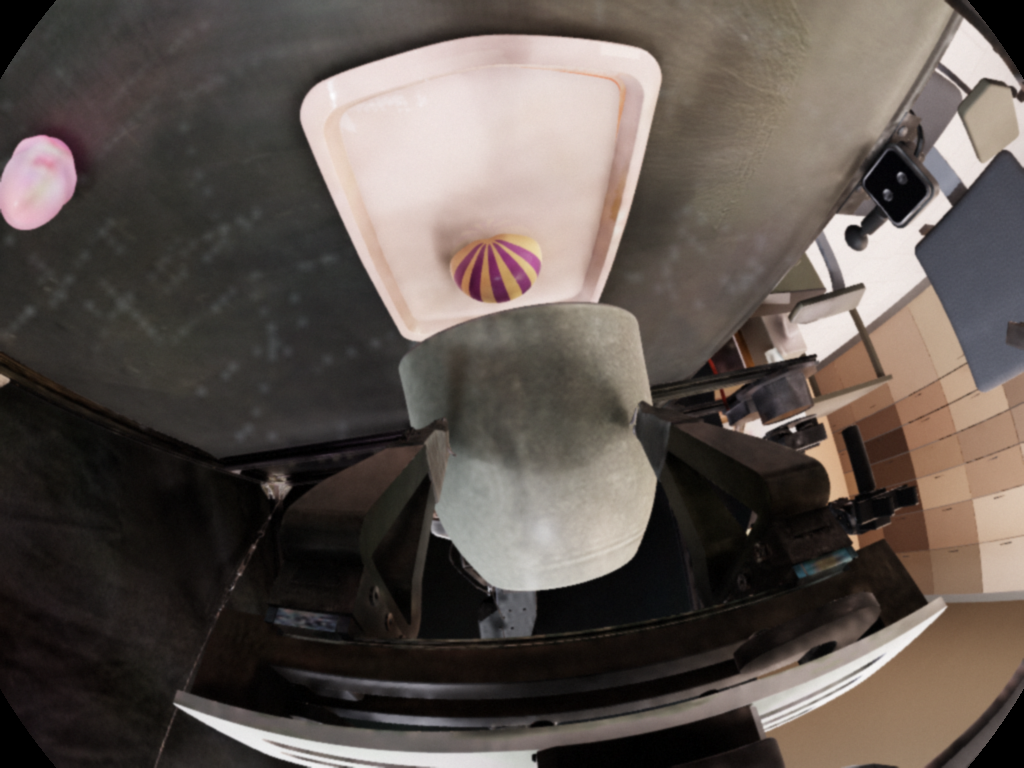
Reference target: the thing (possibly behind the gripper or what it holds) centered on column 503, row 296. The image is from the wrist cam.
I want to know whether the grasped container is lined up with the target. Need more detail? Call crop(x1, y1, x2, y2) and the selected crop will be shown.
crop(370, 200, 700, 530)
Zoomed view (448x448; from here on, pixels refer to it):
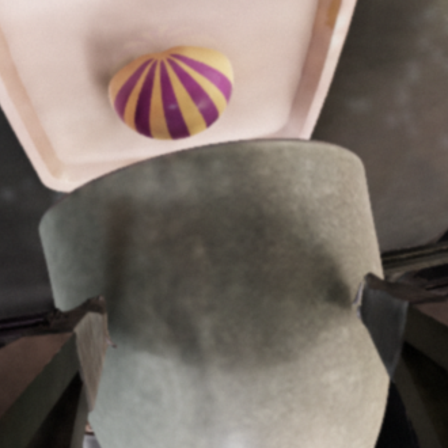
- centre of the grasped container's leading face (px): (204, 204)
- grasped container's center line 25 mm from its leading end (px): (217, 268)
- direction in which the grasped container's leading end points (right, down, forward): [-0.18, -0.96, 0.21]
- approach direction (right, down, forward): [-0.17, -0.92, 0.36]
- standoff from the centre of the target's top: 41 mm
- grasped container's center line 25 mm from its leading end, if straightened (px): (216, 265)
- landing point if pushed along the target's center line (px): (186, 118)

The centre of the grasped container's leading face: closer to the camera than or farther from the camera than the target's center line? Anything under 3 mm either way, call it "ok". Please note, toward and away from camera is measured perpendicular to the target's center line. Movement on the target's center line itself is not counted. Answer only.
closer

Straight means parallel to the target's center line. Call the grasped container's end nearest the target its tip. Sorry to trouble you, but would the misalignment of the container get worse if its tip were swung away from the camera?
No

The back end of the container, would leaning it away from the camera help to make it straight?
No
